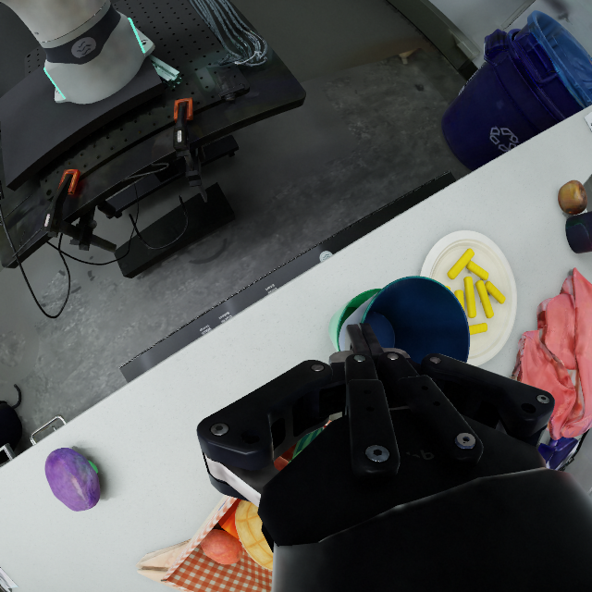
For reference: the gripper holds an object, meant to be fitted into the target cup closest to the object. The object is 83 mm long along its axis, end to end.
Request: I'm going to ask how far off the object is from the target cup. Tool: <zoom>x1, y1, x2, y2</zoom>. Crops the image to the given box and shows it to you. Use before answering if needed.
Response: <zoom>270, 220, 480, 430</zoom>
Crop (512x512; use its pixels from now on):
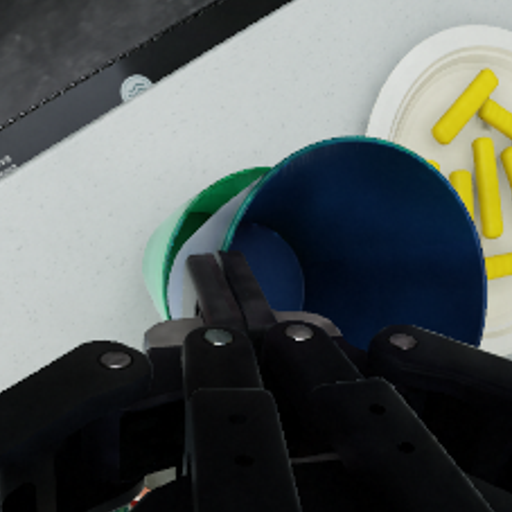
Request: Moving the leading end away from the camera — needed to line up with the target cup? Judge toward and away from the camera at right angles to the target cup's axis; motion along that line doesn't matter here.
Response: yes
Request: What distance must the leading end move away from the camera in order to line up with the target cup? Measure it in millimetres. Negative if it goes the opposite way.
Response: 11.9
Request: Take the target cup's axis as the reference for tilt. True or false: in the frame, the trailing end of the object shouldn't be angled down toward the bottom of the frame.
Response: False
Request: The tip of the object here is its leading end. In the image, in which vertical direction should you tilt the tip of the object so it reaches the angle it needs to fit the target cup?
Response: Up
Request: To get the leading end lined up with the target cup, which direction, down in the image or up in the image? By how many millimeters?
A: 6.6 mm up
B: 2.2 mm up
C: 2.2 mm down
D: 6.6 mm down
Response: A
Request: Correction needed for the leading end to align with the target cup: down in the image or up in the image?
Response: up
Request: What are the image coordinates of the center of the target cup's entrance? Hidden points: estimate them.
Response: (269, 278)
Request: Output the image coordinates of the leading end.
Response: (238, 291)
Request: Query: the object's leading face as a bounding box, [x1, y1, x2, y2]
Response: [166, 216, 305, 366]
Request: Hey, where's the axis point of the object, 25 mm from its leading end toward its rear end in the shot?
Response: (268, 293)
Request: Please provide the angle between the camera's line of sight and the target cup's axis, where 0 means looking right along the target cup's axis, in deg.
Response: 24
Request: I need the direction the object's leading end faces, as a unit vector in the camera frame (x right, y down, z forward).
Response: [-0.15, 0.11, 0.98]
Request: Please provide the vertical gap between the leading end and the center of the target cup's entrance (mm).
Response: 3.6
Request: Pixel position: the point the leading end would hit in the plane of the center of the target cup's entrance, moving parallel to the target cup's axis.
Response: (234, 290)
